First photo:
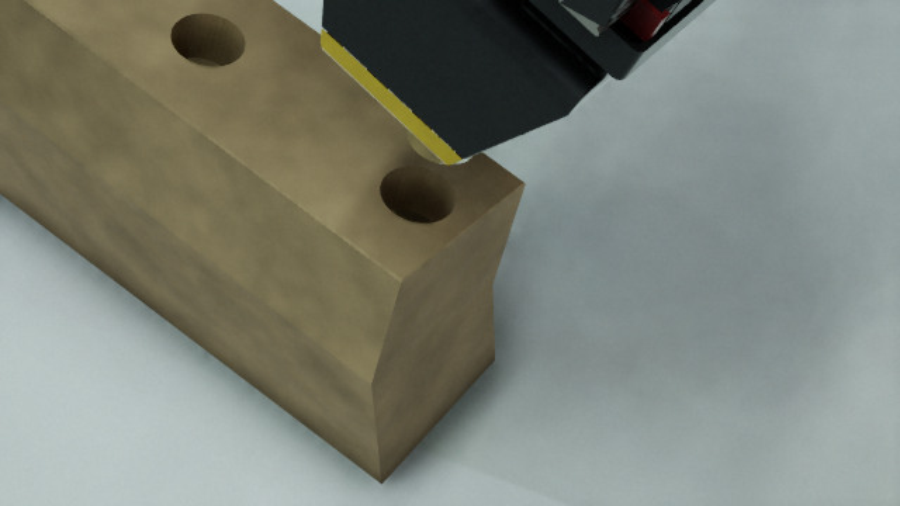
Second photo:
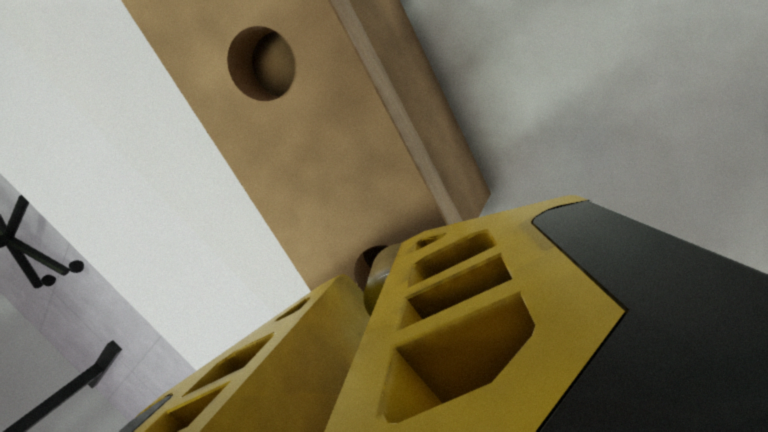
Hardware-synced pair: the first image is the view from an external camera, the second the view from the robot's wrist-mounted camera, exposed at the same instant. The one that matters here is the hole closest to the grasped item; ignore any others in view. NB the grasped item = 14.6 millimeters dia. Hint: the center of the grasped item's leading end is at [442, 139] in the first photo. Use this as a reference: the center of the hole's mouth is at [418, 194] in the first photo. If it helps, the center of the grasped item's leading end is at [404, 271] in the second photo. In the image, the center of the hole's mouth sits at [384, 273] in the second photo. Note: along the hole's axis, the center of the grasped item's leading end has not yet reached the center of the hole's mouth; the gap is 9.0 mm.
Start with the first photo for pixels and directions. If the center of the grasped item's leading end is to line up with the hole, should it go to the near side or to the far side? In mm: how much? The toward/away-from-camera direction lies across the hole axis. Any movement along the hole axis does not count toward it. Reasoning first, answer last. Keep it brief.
The first photo: leading end at [442, 139], hole at [418, 194]
The second photo: leading end at [404, 271], hole at [384, 273]
Let g be the gap along the axis, d the offset away from the first photo's camera, and s the offset to the right in the first photo
s ≈ 1.6 mm
In the first photo it looks 11.7 mm out along the axis: 0.7 g + 0.71 d = 11.7
In the second photo it looks -1.4 mm out along the axis: 0.48 g - 0.82 d + 0.32 s = -1.4
Solving: g = 9.0 mm, d = 7.6 mm
=> near side, 7.6 mm
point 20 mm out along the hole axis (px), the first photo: [438, 124]
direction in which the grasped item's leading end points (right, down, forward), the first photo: [-0.21, 0.67, 0.71]
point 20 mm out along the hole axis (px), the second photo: [372, 319]
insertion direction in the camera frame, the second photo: [0.12, -0.34, 0.93]
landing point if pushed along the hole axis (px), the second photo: [406, 254]
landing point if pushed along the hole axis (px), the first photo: [433, 170]
